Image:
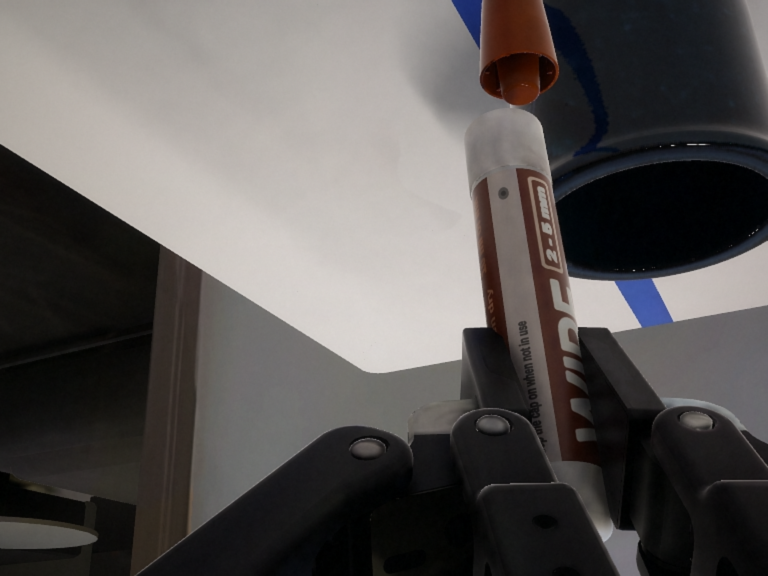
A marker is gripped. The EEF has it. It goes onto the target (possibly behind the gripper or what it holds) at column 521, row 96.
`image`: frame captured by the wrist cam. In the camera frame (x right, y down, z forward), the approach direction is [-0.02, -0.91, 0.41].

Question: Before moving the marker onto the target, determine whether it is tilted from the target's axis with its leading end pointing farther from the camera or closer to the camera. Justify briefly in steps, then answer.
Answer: If it were straight, the marker would be seen about 56° from end-on
It's seen about 48° from end-on
Its tail end leans 56 - 48 = 8° closer to the camera, so its leading end points farther from the camera
=> Farther

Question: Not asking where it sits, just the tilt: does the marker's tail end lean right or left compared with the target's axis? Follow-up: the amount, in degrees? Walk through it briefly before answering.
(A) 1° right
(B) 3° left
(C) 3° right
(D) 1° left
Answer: Leading end at [502, 135]
50 mm back along its center line: [531, 326]
If it were straight, that would be at [521, 341]
The difference has a component of 11.8 px right
At about 5.08 px/mm, that's 11.8 / 5.08 = 2.3 mm
Its tail end leans asin(2.3 / 50) = 3° that way, so its leading end points left
=> C

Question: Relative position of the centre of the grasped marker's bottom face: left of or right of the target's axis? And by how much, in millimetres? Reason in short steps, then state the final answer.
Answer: Leading end at [502, 135], target at [521, 96]
Gap along the axis ≈ 12.0 mm
Pushed straight on, it lands at [498, 92]
Its miss has a component of 21.8 px left
Scale that way ≈ 4.34 px/mm
Offset = 21.8 / 4.34 = 5.0 mm
=> Left, 5.0 mm

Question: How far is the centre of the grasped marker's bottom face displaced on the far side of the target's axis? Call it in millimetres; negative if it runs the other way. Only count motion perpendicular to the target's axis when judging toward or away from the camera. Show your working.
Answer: Leading end at [502, 135], target at [521, 96]
Gap along the axis ≈ 12.0 mm
Pushed straight on, it lands at [498, 92]
Its miss has a component of 7.0 px closer to the camera
Scale that way ≈ 2.59 px/mm
Offset = 7.0 / 2.59 = 2.7 mm
=> -2.7
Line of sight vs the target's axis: 54°
